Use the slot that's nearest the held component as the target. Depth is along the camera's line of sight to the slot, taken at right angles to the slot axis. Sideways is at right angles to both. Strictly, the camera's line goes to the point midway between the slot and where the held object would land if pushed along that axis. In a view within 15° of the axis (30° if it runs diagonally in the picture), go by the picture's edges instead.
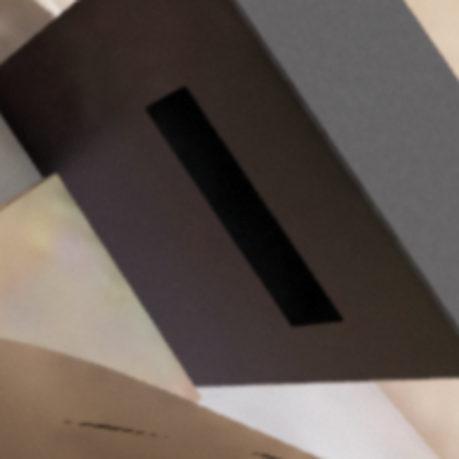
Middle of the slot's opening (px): (240, 210)
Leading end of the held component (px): (113, 289)
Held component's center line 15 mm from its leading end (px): (58, 333)
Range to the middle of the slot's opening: 22.4 cm
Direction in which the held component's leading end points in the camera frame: [0.74, -0.46, 0.50]
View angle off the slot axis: 57°
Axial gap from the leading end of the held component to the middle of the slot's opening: 33.3 mm
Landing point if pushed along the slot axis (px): (230, 197)
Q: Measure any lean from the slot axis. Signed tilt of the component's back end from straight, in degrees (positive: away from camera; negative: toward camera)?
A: -5°
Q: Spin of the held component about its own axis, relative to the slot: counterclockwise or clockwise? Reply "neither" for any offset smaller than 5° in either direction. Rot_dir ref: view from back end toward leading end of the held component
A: neither
